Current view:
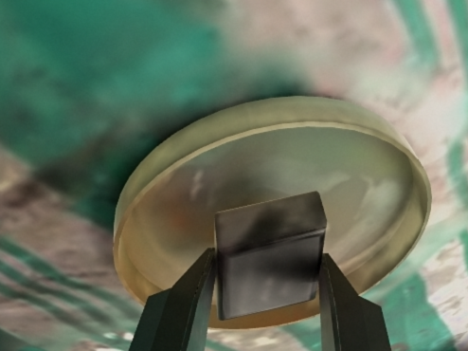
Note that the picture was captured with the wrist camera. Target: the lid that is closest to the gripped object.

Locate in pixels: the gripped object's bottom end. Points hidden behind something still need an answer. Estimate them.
(260, 241)

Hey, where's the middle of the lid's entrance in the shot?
(279, 251)

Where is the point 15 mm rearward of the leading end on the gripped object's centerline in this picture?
(267, 281)

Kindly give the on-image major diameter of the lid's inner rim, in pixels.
316 px

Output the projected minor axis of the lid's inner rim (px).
191 px

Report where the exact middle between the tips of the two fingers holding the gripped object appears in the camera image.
(267, 257)

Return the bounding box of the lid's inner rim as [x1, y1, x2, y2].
[119, 126, 427, 328]

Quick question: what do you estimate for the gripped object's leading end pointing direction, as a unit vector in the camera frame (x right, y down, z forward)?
[-0.13, -0.70, 0.70]

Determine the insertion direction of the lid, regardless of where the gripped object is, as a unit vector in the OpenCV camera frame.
[-0.19, -0.69, 0.70]

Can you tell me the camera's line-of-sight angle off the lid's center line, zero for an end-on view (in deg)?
55.4°

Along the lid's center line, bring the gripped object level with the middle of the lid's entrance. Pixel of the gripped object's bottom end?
(258, 233)

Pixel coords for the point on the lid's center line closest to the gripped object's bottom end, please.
(281, 258)

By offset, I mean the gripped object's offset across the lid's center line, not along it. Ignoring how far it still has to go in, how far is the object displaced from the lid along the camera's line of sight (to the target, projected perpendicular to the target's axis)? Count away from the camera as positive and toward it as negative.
-12.6 mm

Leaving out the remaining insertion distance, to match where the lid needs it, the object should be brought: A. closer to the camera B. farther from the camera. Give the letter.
B

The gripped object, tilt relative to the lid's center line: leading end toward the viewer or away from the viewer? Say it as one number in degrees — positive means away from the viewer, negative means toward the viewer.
0.0

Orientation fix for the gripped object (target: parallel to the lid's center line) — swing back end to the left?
No

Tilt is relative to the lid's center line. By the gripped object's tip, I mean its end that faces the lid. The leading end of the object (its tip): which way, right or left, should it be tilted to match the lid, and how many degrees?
Left, 3.2°
